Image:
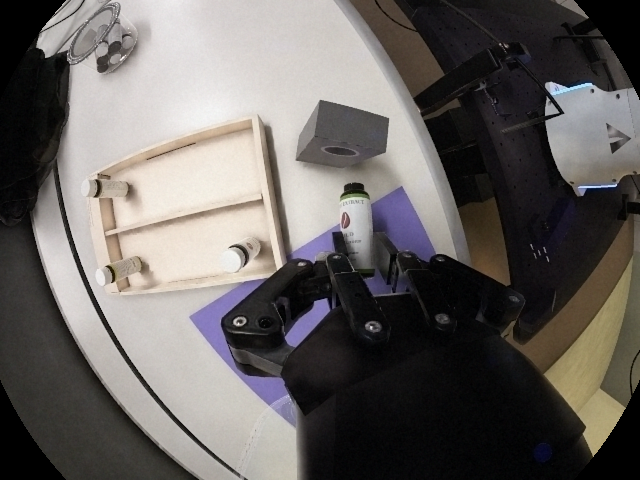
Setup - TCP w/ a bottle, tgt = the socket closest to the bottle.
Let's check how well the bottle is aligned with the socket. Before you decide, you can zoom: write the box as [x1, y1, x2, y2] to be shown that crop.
[270, 80, 480, 290]
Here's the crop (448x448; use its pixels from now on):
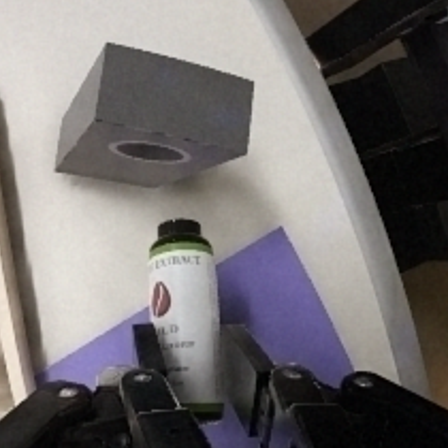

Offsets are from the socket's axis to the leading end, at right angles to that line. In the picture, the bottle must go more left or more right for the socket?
More left

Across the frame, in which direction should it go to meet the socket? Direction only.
left

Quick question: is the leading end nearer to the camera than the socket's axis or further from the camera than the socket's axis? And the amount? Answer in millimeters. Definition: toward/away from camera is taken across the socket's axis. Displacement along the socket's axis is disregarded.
Hard to tell from this view: somewhere between 18.0 mm nearer and 2.0 mm nearer. I'd look again from closer, or from another side.

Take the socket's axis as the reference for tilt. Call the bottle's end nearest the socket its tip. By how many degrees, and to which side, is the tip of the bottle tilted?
10° to the left

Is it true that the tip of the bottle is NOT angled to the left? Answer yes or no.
no

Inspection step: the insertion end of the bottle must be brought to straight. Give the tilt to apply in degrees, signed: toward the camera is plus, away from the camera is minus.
19°
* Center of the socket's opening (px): (149, 152)
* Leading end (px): (179, 228)
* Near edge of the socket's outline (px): (149, 144)
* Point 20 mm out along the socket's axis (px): (142, 202)
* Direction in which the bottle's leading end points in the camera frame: [-0.02, -0.98, 0.21]
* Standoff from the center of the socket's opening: 28.9 mm
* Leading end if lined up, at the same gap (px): (139, 225)
